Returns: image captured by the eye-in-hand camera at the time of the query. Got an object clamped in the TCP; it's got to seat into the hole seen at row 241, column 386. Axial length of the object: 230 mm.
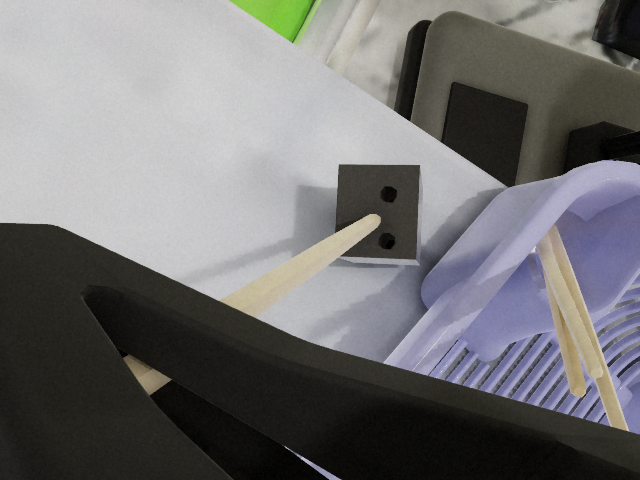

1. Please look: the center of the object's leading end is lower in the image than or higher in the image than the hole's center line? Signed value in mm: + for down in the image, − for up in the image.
-8.3
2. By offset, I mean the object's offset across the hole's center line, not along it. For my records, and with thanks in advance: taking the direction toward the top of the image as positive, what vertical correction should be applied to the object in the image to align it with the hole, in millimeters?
-8.3 mm
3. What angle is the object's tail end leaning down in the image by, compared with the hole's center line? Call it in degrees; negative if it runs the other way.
12
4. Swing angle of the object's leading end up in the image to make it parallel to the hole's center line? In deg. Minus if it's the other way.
-12
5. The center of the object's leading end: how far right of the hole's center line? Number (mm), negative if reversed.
-4.6
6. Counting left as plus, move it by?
-4.6 mm
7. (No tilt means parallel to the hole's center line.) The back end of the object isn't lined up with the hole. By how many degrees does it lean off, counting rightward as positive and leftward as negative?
-2°
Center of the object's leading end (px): [374, 220]
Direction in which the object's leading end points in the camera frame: [0.23, -0.12, 0.97]
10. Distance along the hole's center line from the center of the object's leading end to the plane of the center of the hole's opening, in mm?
Unclear when looking along the axis: roughly 0 to 20 mm. A side view would settle it.
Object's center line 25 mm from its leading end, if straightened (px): [367, 212]
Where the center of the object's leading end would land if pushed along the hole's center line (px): [375, 222]
